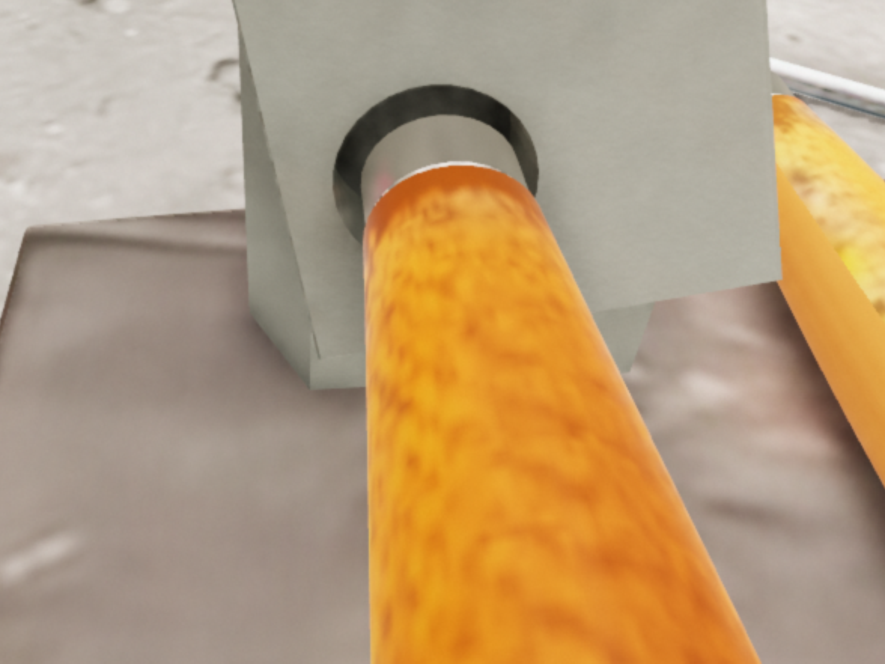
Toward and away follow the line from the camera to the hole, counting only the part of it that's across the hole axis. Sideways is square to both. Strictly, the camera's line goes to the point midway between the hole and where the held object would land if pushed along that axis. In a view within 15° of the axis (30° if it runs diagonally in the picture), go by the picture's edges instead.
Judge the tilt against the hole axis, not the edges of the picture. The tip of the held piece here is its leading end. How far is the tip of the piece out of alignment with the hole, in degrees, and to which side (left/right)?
4 degrees, right
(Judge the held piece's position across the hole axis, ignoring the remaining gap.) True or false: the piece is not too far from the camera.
True
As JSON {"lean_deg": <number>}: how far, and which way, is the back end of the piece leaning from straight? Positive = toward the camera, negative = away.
{"lean_deg": -11}
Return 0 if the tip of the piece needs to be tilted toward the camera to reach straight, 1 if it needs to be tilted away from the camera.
1
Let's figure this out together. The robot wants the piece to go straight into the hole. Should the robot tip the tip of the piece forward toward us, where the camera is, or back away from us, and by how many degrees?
Back away from us, 11 degrees.
